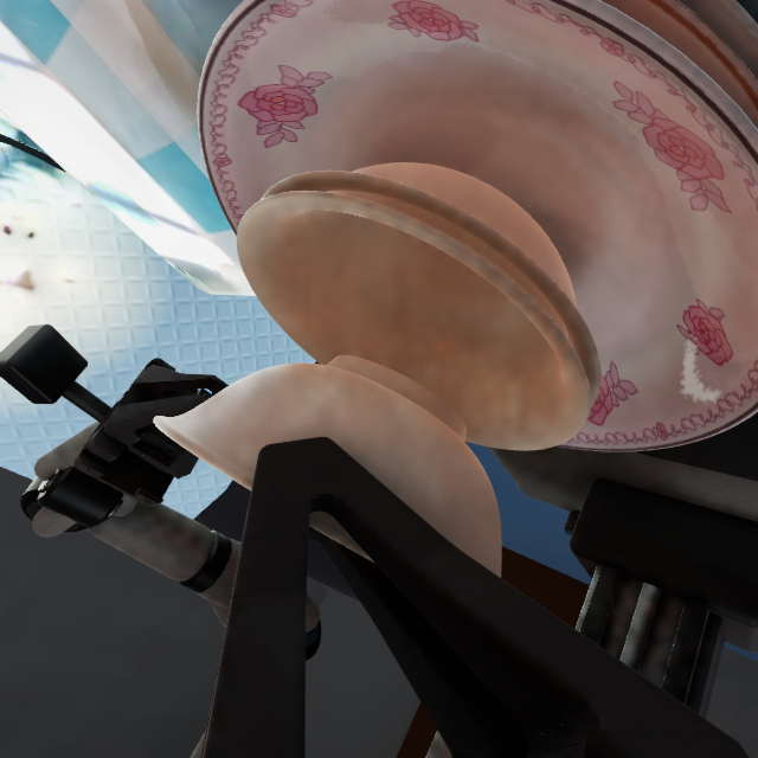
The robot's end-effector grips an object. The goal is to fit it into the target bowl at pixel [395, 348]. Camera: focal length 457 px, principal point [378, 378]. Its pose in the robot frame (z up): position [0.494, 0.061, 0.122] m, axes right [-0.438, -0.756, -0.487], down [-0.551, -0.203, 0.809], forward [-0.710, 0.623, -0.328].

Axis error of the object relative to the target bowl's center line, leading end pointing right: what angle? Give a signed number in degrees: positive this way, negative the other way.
-1
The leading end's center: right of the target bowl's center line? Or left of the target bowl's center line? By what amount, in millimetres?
8.6 mm right
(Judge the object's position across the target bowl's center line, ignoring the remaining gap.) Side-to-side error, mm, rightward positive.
8.6 mm
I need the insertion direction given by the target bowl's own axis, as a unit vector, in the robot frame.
[0.00, 0.00, -1.00]
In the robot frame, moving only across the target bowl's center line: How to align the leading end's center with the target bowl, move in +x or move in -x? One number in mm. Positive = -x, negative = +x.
-14.2
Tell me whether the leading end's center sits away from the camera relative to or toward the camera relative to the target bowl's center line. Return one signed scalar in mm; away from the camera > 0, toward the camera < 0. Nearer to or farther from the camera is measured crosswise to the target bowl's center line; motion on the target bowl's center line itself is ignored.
11.2
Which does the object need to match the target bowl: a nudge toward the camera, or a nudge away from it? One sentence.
It needs a nudge toward the camera.
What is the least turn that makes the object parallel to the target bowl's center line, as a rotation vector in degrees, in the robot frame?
[2, 4, 0]
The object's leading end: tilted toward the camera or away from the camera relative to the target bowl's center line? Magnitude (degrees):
4° toward
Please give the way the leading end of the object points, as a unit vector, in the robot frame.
[0.07, -0.03, -1.00]
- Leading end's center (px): [398, 396]
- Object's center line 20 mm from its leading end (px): [368, 450]
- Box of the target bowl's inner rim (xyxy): [245, 209, 569, 441]
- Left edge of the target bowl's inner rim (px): [247, 261]
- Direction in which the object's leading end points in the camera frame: [0.48, -0.84, 0.26]
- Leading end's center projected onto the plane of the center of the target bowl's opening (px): [411, 374]
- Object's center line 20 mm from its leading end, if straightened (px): [367, 449]
